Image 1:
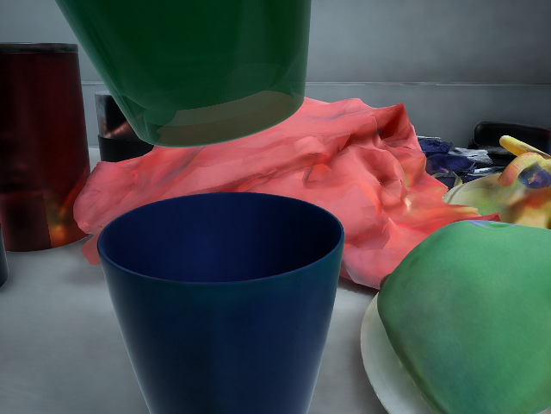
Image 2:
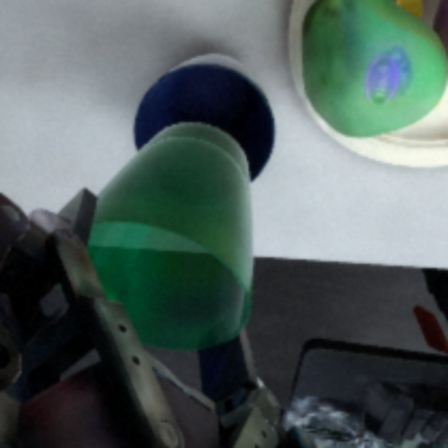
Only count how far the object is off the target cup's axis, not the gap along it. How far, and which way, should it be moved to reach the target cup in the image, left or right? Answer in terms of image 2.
1 mm left

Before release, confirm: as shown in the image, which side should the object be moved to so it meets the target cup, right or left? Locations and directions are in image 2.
Left

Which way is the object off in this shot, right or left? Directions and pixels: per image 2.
It's off to the right.

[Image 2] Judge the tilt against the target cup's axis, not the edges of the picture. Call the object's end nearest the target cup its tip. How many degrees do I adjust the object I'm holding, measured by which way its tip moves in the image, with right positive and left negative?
-3°

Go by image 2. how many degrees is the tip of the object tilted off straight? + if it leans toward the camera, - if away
+14°
